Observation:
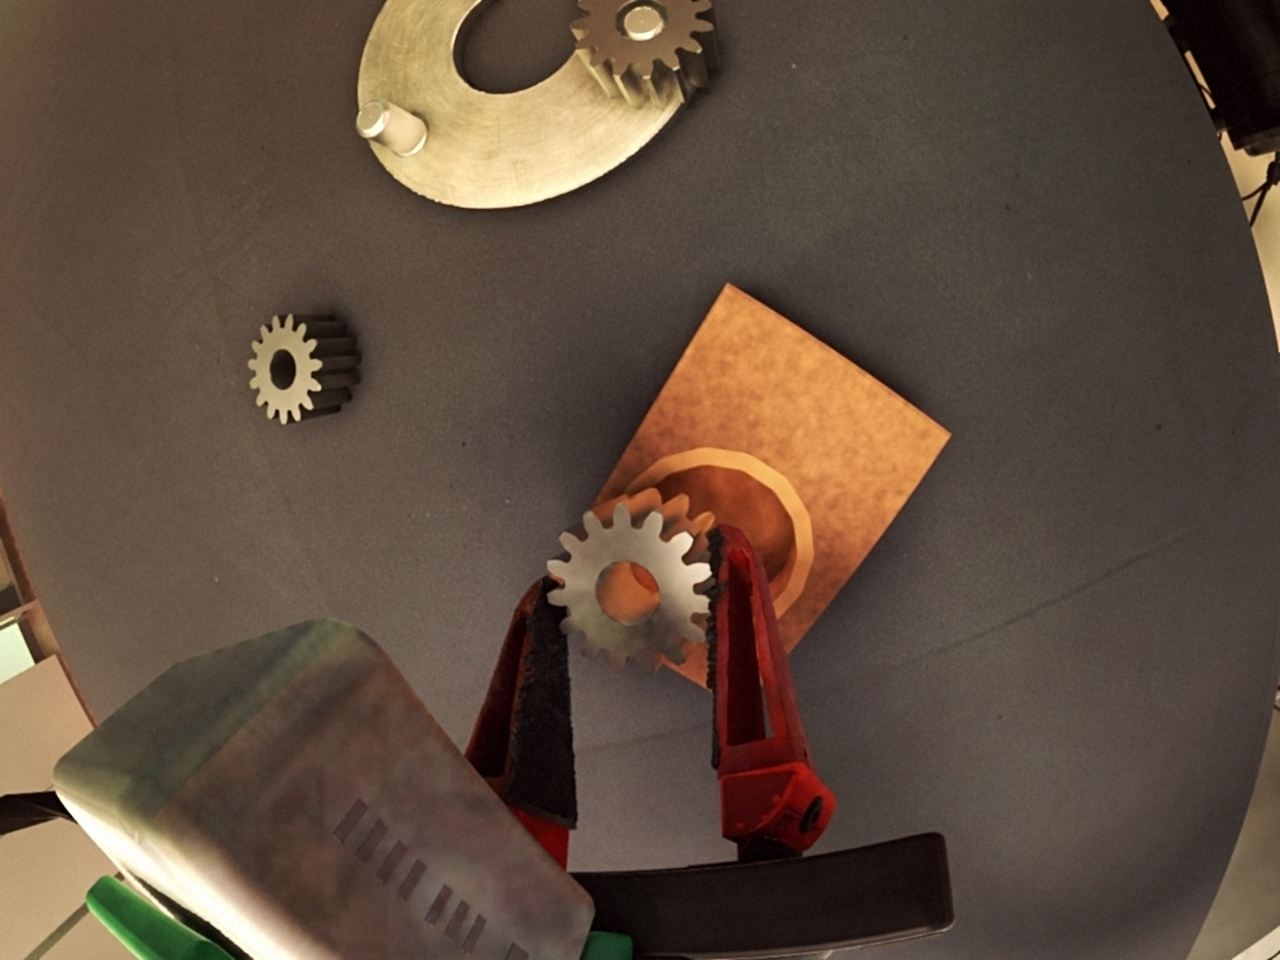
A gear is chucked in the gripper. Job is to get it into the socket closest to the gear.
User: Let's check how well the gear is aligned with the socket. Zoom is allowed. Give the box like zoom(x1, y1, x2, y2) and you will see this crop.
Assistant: zoom(370, 350, 870, 850)
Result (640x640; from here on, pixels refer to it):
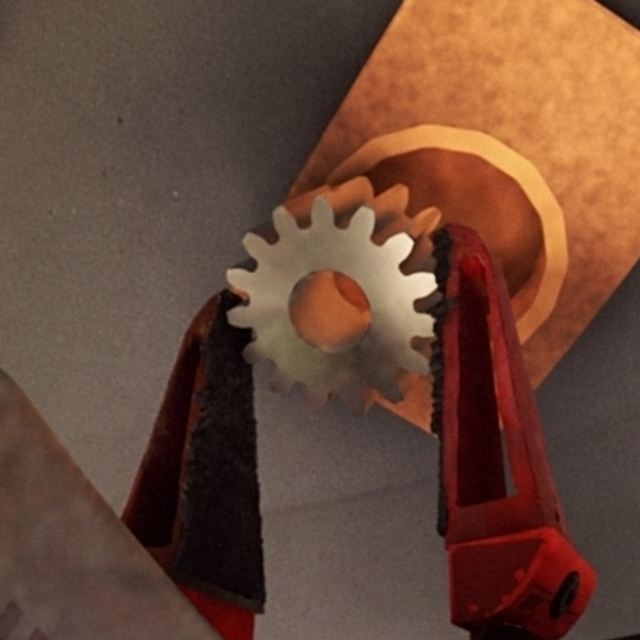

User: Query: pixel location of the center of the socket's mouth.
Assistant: (435, 256)

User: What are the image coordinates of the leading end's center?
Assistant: (368, 275)

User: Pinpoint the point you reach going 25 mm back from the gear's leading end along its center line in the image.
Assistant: (329, 311)

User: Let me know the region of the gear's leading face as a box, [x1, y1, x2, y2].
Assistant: [276, 178, 467, 368]

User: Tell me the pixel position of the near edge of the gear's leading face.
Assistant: (398, 182)

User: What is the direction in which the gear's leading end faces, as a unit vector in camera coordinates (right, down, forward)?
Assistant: [0.31, -0.12, 0.94]

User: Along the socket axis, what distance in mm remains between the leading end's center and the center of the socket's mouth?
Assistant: 4.9 mm

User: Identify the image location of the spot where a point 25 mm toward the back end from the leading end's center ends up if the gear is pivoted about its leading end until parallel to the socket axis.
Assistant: (346, 326)

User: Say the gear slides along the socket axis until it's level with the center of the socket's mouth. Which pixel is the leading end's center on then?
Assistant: (371, 267)

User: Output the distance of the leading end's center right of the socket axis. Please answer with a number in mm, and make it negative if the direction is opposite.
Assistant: -12.4

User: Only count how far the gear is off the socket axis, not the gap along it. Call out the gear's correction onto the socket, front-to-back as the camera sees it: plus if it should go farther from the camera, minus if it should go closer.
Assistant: -7.0 mm

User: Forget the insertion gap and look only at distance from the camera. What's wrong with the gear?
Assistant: Too far from the camera.

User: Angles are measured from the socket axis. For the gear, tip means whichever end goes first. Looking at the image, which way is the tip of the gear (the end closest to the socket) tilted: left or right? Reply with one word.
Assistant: right

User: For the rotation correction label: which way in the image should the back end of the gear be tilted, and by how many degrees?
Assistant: Right, 9°

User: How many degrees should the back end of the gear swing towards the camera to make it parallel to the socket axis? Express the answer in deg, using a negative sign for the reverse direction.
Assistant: -4

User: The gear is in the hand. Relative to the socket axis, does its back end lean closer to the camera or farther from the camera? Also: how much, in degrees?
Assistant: closer, 4°
